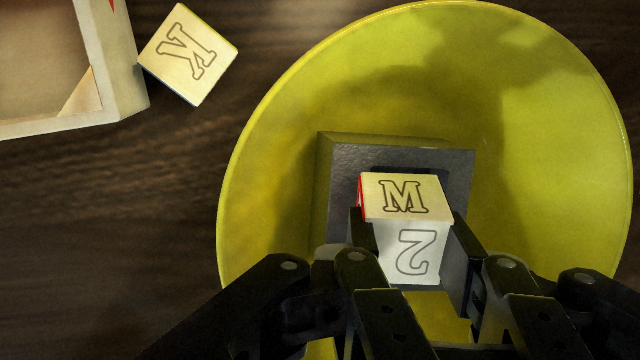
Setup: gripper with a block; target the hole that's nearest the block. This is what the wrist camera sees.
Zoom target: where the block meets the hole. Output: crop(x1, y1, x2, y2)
crop(300, 90, 510, 300)
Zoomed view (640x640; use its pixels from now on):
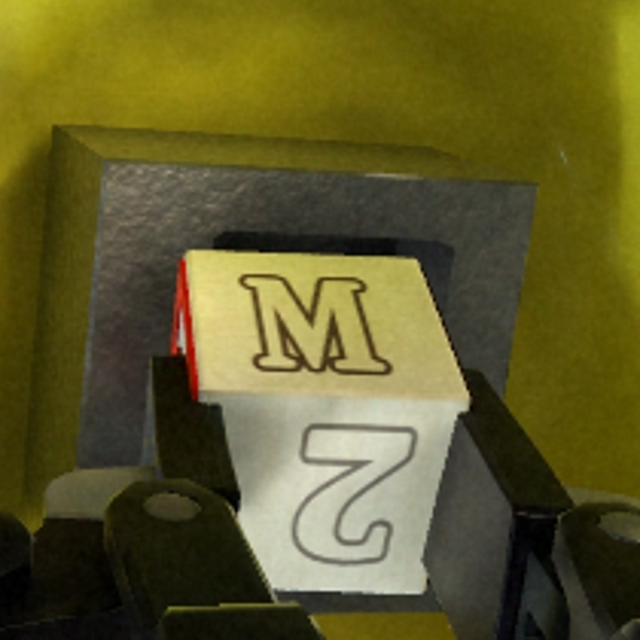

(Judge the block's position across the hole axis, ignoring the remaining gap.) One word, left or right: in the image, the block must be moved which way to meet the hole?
right

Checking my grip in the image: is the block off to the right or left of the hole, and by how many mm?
Left, 10 mm

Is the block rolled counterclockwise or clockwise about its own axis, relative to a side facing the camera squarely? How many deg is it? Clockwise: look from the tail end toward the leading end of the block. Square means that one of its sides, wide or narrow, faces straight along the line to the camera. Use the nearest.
clockwise, 17°

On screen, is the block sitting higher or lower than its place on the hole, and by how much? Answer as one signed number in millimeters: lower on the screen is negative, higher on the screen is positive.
+6 mm

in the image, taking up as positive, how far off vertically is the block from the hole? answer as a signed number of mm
+6 mm

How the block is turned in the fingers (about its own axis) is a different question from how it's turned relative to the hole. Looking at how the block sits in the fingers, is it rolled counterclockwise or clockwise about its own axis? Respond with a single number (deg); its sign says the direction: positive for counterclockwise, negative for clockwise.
+1

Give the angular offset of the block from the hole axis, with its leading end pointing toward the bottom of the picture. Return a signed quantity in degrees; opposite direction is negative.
-17

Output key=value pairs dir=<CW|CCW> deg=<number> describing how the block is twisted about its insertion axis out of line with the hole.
dir=CCW deg=5

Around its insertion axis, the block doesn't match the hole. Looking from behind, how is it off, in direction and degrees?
Counter-clockwise by 5°
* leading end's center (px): [286, 347]
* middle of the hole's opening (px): [321, 354]
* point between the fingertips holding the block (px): [301, 438]
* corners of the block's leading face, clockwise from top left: [178, 247], [422, 256], [387, 439], [162, 431]
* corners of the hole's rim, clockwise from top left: [212, 229], [455, 241], [421, 470], [186, 468]
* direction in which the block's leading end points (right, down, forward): [0.02, -0.51, 0.86]

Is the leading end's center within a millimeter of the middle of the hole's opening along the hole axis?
no
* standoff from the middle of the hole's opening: 13 mm
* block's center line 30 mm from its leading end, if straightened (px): [380, 422]
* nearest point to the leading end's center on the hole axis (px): [356, 382]
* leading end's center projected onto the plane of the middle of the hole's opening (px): [255, 321]
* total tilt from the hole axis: 21°
